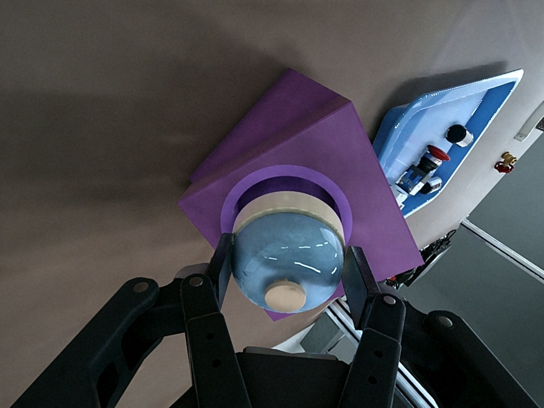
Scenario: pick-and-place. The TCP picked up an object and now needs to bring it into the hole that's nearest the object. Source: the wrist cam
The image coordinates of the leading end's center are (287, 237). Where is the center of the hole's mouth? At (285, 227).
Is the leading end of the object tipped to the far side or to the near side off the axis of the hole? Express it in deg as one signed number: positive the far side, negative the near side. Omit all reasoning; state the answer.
-7
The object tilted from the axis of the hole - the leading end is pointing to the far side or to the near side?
Near side
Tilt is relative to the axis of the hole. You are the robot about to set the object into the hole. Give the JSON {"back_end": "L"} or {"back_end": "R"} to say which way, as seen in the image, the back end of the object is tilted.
{"back_end": "L"}
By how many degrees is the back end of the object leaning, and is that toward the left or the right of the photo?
2°, toward the left.
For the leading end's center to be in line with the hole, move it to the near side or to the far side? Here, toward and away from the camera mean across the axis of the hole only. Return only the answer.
Near side
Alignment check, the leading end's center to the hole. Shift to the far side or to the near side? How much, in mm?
Near side, 4.4 mm
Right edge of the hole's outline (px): (341, 227)
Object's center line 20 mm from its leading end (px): (286, 261)
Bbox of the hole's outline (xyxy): [231, 175, 341, 270]
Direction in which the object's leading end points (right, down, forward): [0.07, -0.55, 0.83]
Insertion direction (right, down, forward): [0.05, -0.45, 0.89]
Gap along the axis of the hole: 4.9 mm
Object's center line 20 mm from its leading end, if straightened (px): (287, 258)
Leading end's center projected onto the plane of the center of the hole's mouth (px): (287, 233)
